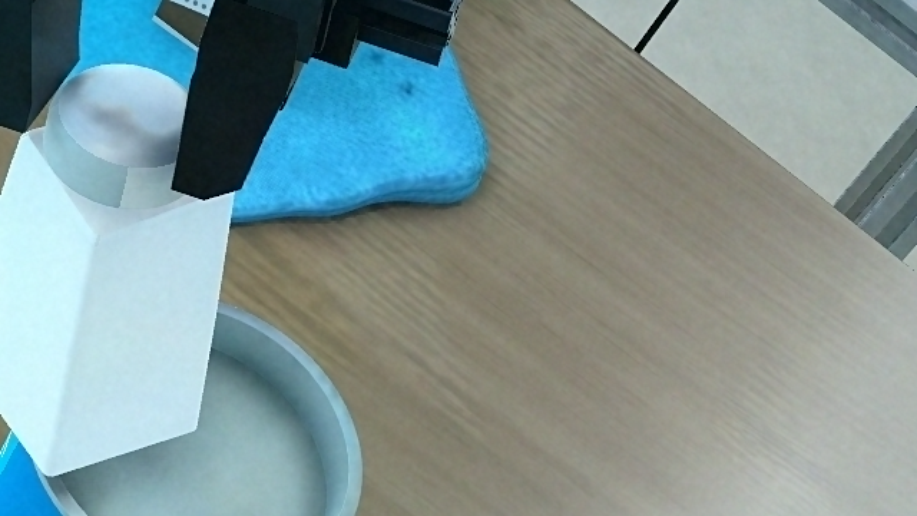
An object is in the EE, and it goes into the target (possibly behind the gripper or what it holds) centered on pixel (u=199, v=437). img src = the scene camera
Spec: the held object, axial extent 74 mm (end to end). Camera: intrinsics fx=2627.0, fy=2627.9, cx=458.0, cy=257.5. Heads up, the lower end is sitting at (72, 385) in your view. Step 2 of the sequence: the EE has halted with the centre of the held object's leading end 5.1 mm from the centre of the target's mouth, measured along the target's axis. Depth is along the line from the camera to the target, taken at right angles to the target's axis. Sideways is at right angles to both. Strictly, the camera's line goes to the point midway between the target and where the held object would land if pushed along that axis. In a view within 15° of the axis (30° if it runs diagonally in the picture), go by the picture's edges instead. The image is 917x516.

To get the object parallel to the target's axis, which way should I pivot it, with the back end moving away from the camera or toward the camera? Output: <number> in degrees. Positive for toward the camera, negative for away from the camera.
2
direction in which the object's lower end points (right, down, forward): [-0.26, 0.67, 0.69]
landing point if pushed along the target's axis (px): (64, 400)
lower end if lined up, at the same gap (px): (207, 423)
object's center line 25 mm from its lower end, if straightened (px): (112, 310)
